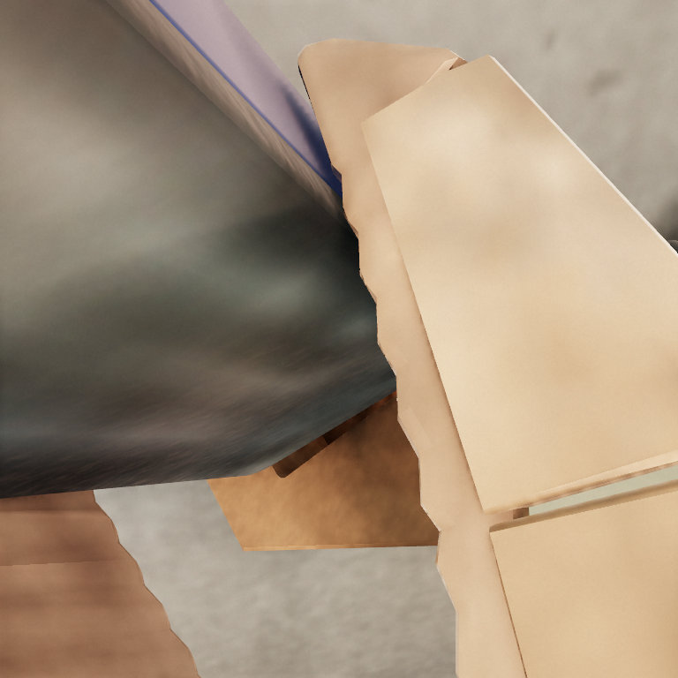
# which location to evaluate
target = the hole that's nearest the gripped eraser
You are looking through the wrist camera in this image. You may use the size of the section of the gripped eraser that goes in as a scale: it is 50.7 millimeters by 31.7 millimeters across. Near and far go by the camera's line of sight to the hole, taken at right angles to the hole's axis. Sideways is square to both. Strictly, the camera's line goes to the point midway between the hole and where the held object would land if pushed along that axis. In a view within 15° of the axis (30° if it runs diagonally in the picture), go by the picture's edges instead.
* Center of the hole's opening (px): (336, 342)
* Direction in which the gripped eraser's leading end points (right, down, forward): [0.34, 0.14, 0.93]
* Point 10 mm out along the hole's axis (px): (317, 332)
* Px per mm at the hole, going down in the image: 4.8
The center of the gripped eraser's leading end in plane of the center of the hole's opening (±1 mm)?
No
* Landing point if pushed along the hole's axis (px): (341, 348)
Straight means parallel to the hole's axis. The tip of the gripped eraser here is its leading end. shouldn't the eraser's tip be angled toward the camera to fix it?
yes
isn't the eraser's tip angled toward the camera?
no
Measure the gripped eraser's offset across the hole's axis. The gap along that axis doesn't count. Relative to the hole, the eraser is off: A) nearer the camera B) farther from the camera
A
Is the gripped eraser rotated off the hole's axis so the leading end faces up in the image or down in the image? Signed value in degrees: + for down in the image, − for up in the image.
-1
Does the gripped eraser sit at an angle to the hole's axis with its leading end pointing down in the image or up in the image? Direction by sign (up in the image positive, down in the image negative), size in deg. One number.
1
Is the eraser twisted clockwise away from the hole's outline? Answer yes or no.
Yes
